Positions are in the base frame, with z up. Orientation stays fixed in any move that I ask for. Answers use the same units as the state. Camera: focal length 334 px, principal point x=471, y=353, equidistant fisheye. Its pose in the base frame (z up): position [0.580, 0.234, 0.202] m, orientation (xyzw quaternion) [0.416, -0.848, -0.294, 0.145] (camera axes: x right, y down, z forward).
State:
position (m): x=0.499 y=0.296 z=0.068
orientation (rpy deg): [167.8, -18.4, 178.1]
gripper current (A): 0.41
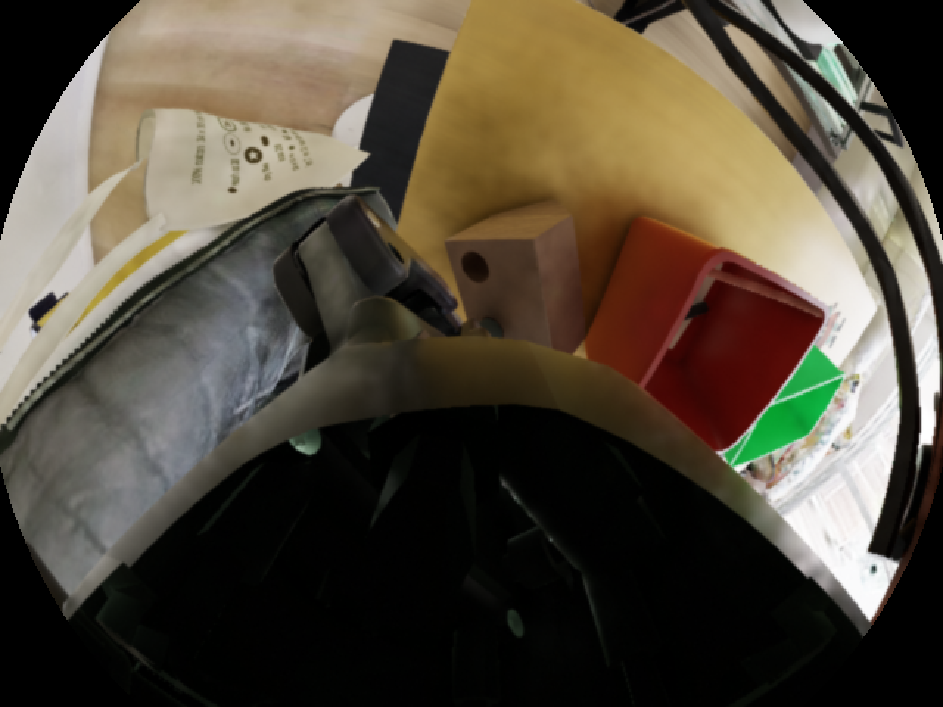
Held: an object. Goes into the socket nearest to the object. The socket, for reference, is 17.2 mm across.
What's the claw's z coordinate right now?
0.068
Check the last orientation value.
[167.8, -18.4, 178.1]
